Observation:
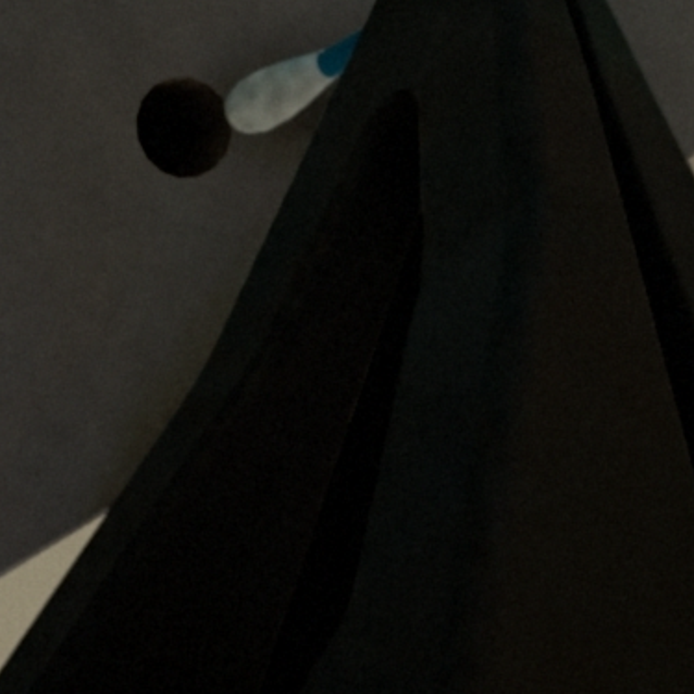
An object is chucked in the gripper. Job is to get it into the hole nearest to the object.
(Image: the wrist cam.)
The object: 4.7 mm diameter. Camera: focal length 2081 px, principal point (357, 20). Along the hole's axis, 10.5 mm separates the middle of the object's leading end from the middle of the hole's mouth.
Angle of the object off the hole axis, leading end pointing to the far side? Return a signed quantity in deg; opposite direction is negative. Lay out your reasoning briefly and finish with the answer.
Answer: If it were straight, the object would be seen about 26° from end-on
It's seen about 35° from end-on
Its tail end leans 35 - 26 = 9° to the far side, so its leading end points to the near side
So: -9
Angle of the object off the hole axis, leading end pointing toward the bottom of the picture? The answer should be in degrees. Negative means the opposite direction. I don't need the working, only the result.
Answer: 6
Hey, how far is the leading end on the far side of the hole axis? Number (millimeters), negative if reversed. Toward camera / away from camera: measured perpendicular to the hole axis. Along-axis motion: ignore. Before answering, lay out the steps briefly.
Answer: Leading end at (237, 115), hole at (184, 127)
Gap along the axis ≈ 10.5 mm
Pushed straight in, it lands at (188, 131)
Its miss has a component of 2.8 px to the far side
Scale that way ≈ 10.26 px/mm
Offset = 2.8 / 10.26 = 0.3 mm
So: 0.3
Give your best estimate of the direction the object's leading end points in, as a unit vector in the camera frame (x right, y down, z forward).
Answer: [-0.55, 0.32, 0.77]
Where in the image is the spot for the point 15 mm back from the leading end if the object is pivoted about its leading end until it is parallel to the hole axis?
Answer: (315, 88)
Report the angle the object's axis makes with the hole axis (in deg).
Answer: 11°
